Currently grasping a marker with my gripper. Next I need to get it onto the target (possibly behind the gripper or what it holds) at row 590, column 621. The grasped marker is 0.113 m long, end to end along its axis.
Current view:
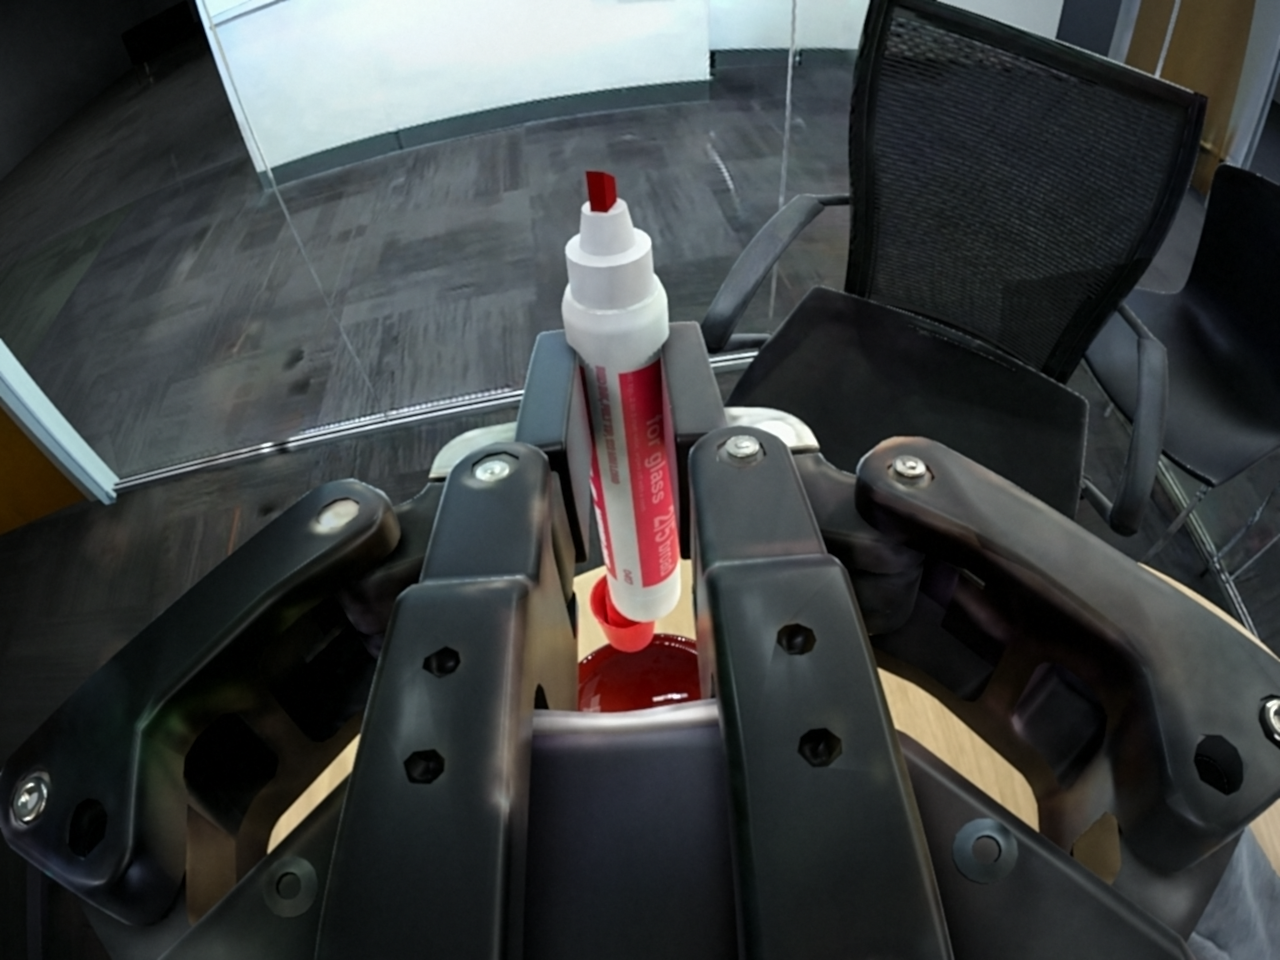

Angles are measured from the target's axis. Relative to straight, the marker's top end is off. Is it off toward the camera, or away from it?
away
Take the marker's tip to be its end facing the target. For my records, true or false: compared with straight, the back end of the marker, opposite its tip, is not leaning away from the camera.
False
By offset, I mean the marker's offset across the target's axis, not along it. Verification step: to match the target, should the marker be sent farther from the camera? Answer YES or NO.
YES
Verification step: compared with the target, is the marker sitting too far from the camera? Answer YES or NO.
NO
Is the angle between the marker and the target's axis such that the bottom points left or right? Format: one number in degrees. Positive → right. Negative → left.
-1
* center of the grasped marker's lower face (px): (645, 592)
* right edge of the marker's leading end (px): (679, 586)
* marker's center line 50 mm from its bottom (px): (631, 465)
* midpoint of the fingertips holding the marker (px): (622, 373)
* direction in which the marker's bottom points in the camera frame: [0.06, 0.65, 0.76]
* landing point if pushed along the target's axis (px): (646, 597)
